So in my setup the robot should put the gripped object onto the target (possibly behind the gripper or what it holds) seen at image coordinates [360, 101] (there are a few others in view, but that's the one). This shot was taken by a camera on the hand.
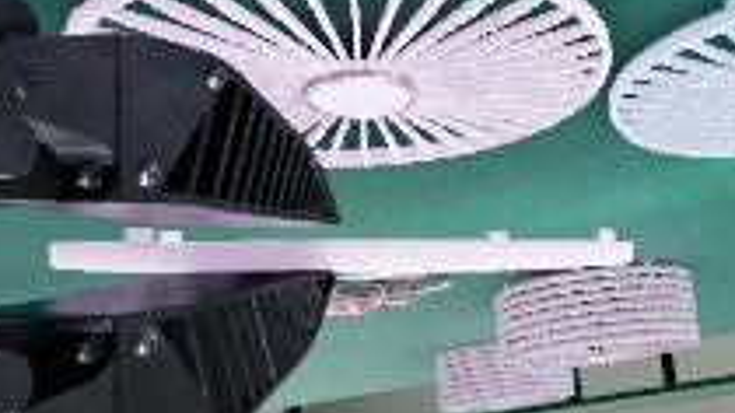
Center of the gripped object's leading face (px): (366, 230)
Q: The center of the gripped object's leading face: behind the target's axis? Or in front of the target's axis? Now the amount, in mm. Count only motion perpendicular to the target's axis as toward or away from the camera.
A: Can't tell exactly from this view: probably between 10.0 mm in front and 2.0 mm behind. A closer look or another angle would help.
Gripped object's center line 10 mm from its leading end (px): (365, 268)
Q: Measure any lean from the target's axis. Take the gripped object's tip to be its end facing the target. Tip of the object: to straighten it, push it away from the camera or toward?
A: Away
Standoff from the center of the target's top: 37.9 mm
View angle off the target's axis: 68°
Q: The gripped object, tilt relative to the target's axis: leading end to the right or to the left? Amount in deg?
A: 4° right
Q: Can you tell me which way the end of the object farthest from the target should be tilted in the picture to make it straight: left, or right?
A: Right
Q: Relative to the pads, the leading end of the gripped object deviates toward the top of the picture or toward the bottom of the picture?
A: Up
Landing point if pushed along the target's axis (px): (357, 96)
